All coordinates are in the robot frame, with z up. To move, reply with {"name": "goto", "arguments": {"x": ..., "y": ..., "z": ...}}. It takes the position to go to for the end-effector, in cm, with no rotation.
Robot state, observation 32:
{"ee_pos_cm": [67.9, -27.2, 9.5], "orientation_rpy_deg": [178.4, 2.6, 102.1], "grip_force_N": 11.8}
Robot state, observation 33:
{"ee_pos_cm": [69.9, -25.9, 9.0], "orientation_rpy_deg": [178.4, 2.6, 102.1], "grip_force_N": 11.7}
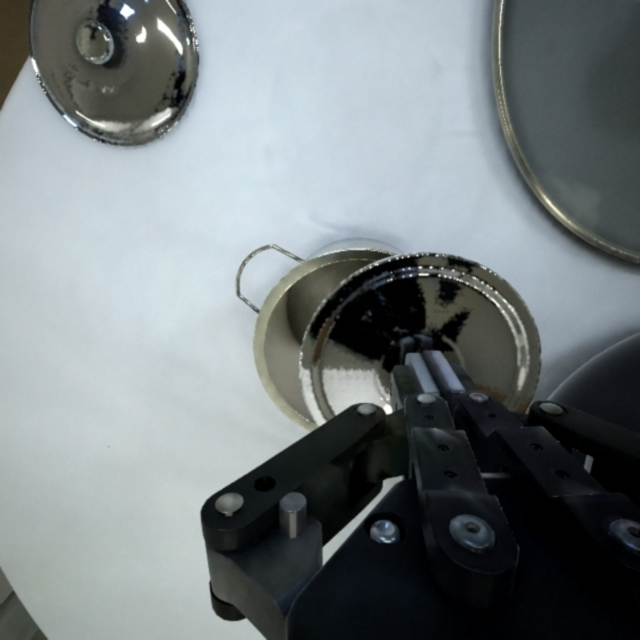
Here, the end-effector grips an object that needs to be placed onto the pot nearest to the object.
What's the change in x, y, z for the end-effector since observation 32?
[2.0, 1.3, -0.5]
